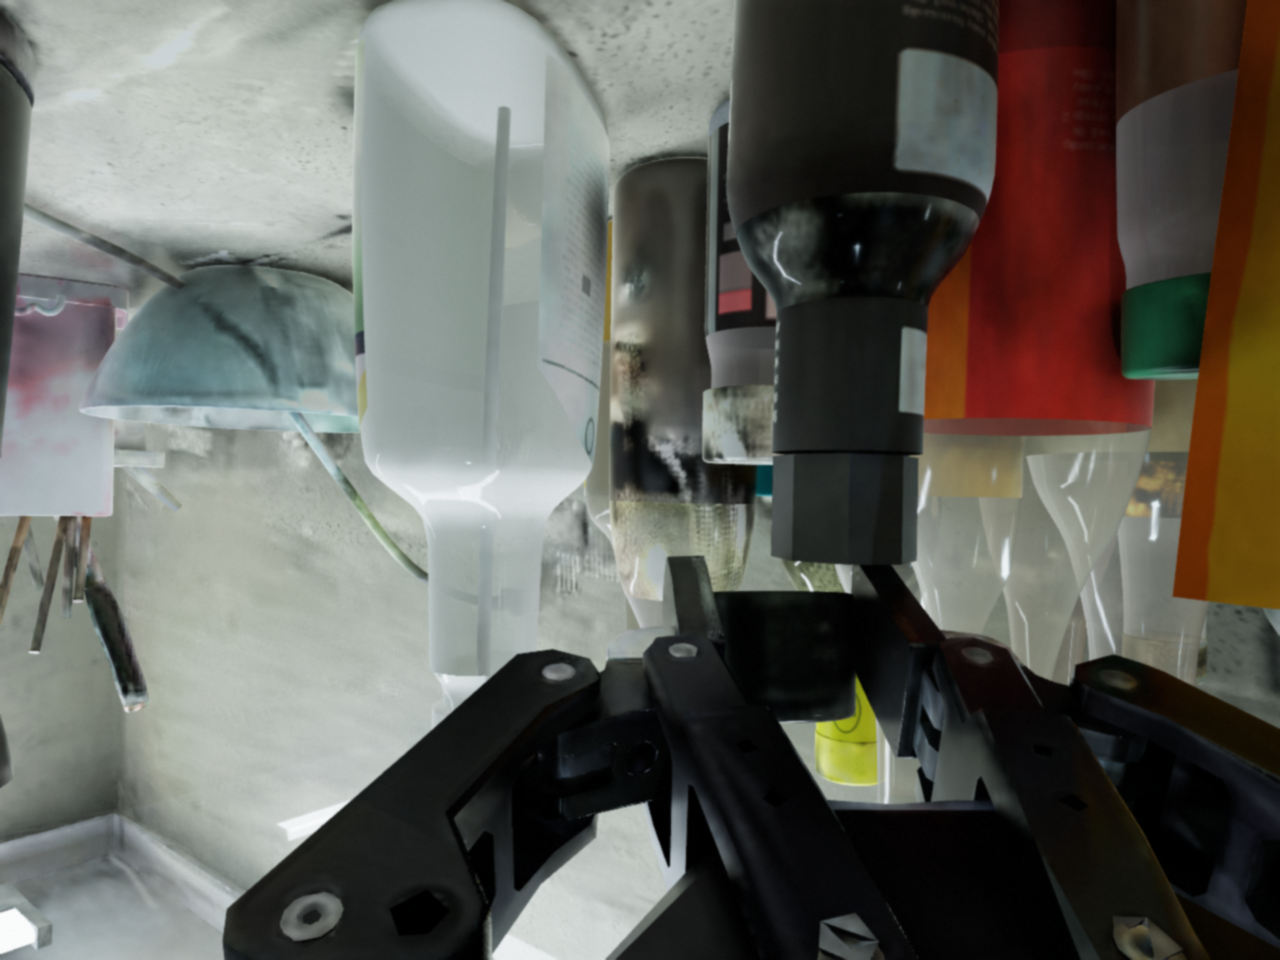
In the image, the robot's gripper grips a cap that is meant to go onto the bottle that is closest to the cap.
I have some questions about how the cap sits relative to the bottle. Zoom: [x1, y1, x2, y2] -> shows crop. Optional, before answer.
[540, 350, 1040, 850]
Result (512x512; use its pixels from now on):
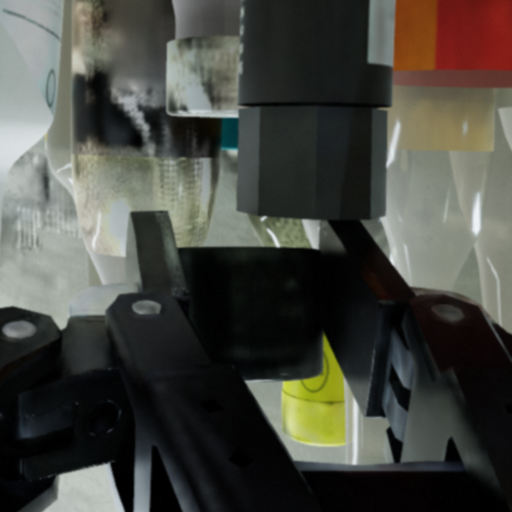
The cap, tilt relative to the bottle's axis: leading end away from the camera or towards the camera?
away
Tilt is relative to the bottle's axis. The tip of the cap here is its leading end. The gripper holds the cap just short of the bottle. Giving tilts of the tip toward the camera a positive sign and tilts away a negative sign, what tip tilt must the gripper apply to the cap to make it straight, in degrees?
+9°
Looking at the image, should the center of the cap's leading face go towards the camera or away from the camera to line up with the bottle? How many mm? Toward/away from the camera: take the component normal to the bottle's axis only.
Hard to tell from this view: somewhere between 3.0 mm towards and 7.0 mm away. A closer look or another angle would help.
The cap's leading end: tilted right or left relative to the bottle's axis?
left
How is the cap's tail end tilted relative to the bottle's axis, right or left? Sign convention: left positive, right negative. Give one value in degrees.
-3
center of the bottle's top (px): [309, 213]
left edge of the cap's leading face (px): [153, 249]
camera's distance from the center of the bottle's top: 17.4 cm
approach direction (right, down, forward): [0.02, -1.00, 0.01]
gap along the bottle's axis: 7.8 mm
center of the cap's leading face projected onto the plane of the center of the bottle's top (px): [237, 210]
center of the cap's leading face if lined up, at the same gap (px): [309, 253]
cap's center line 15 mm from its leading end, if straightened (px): [235, 323]
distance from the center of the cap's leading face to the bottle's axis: 14.2 mm
